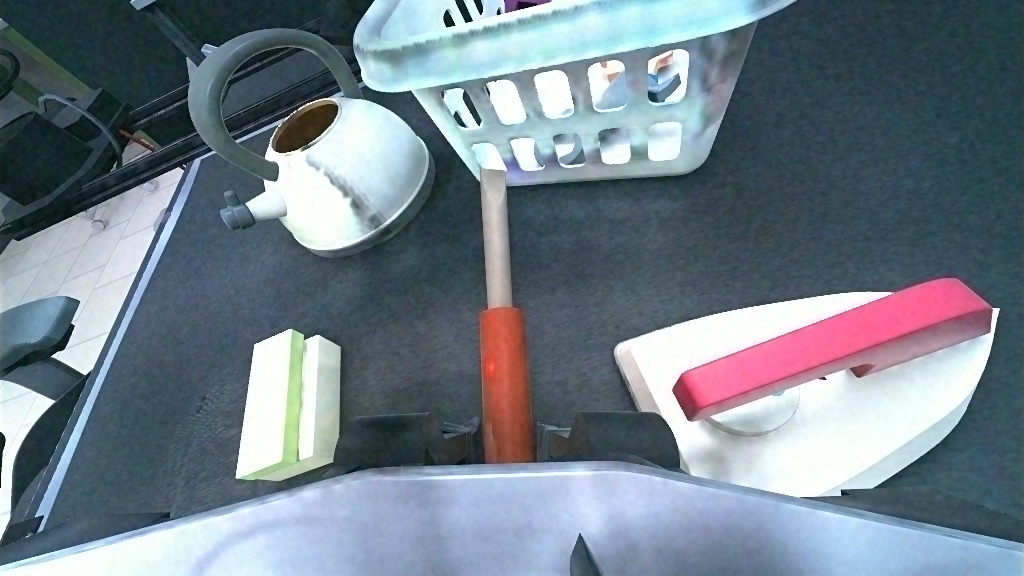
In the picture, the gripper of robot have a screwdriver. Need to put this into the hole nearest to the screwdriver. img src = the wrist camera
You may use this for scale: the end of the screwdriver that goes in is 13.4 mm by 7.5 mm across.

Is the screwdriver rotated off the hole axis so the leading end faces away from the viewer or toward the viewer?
toward
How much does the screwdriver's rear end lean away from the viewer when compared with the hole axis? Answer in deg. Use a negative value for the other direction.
+5
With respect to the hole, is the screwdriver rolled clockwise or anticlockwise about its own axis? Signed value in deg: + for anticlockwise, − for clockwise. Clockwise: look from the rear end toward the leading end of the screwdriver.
-12
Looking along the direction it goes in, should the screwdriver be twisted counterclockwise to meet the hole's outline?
Yes.
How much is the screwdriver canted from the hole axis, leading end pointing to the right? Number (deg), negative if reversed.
-13
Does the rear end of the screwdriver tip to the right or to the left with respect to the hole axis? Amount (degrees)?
13° right
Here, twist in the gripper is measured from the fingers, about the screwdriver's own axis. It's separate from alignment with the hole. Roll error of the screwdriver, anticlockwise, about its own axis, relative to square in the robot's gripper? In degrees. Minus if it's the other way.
-12
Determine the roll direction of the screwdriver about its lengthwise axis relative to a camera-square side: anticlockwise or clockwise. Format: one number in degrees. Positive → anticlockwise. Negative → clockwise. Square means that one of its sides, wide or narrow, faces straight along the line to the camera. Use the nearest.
-12
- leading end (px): (492, 170)
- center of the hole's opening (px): (526, 10)
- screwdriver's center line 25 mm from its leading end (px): (494, 211)
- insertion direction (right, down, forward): [0.13, -0.87, 0.47]
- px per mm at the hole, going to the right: 1.4
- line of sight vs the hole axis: 26°
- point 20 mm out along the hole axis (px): (523, 25)
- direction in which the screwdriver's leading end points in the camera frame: [-0.07, -0.93, 0.36]
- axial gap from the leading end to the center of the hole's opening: 158 mm
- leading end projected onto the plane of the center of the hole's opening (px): (527, 10)
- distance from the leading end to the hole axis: 0 mm
